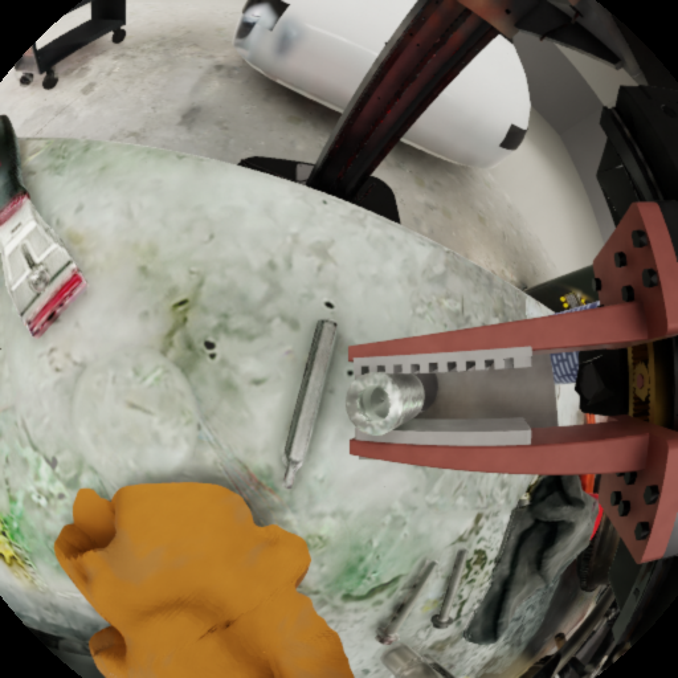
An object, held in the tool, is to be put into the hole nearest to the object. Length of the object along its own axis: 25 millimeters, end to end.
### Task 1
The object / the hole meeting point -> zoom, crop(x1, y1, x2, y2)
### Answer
crop(340, 310, 540, 510)
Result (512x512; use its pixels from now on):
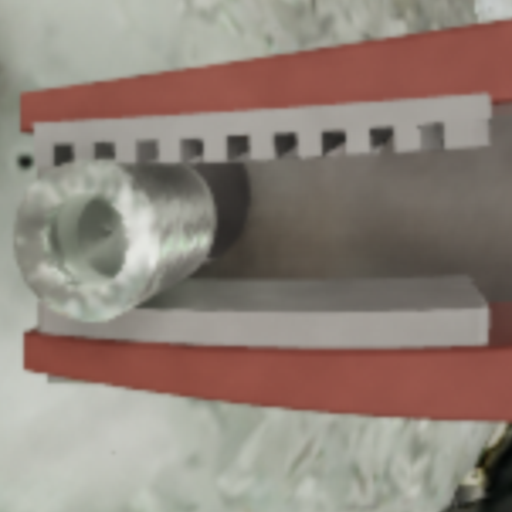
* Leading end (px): [163, 219]
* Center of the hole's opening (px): [191, 195]
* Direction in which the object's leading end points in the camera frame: [0.46, 0.11, 0.88]
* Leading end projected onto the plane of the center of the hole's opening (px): [210, 222]
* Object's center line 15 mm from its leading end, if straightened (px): [104, 216]
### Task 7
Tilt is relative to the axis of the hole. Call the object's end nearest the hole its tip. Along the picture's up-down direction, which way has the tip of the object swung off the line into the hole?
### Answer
Upward
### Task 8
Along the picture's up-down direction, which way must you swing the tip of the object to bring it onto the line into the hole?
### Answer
Downward
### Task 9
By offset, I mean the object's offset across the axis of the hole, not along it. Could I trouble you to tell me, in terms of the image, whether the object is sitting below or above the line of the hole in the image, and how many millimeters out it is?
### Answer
Below, 3.3 mm
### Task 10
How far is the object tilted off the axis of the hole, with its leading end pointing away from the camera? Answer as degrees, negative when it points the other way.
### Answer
8
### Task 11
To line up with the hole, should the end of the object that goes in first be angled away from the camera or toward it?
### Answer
toward
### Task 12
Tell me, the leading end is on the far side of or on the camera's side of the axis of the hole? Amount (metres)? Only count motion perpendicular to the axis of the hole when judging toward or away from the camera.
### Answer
0.0030 m to the camera's side
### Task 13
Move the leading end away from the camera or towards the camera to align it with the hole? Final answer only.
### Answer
Away
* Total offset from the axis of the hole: 0.0044 m
